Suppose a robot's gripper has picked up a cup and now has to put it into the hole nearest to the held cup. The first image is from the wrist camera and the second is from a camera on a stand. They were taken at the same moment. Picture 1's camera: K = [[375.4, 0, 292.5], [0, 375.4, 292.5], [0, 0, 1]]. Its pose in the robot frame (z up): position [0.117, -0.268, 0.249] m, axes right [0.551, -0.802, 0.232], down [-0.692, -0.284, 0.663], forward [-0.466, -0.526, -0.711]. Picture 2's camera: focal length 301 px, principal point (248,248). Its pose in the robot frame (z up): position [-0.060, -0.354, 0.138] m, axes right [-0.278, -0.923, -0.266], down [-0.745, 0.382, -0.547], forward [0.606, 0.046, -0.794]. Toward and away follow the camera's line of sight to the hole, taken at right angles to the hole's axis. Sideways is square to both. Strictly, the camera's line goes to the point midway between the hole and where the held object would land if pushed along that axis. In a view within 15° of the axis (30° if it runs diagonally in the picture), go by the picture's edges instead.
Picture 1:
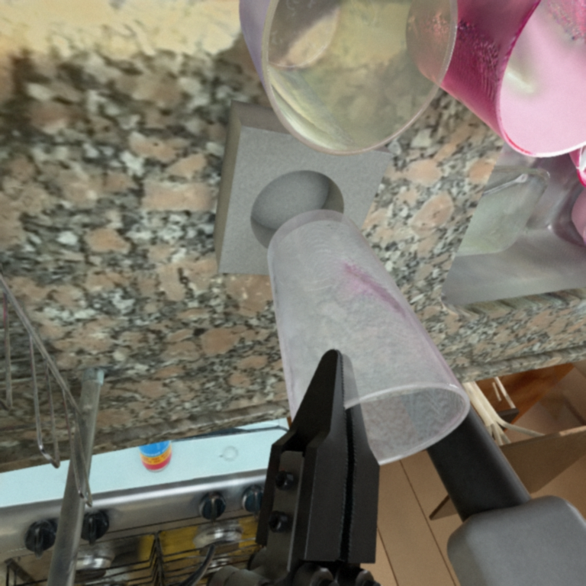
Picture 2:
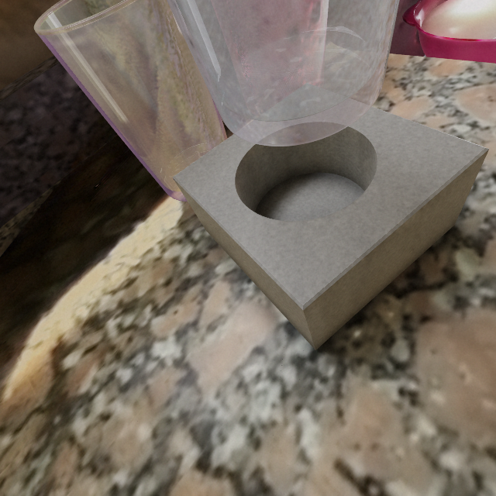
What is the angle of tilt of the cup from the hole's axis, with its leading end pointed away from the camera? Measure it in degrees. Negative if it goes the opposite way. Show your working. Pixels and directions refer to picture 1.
If it were straight, the cup would be seen about 40° from end-on
It's seen about 41° from end-on
Its back end leans 41 - 40 = 1° farther from the camera, so its leading end points closer to the camera
Answer: -1

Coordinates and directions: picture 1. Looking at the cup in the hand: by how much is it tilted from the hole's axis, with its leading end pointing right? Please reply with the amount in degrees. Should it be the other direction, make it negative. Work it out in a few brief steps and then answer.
Leading end at (313,248)
50 mm back along its center line: (337,311)
If it were straight, that would be at (341,308)
The difference has a component of 5.0 px left
At about 2.06 px/mm, that's 5.0 / 2.06 = 2.4 mm
Its back end leans asin(2.4 / 50) = 3° that way, so its leading end points right
Answer: +3

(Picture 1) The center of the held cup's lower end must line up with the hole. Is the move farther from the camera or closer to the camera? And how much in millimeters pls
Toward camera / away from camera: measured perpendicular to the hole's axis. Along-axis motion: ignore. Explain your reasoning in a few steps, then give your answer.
Picture 1: leading end at (313,248), hole at (298,216)
Picture 2: leading end at (297,94), hole at (301,166)
Let g be the gap along the axis, d the offset away from picture 1's camera, and s the offset to the right in picture 1
s ≈ 0.2 mm
In picture 1 it looks 20.5 mm out along the axis: 0.56 g + 0.83 d = 20.5
In picture 2 it looks 24.1 mm out along the axis: 0.75 g - 0.19 d + 0.63 s = 24.1
Solving: g = 32.6 mm, d = 2.7 mm
Answer: closer, 2.7 mm
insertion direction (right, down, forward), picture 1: [-0.23, -0.66, 0.71]
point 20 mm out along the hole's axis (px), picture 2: (295,126)
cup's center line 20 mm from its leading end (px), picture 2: (289,31)
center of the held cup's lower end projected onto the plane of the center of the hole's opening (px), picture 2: (307,165)
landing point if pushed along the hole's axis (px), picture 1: (299,219)
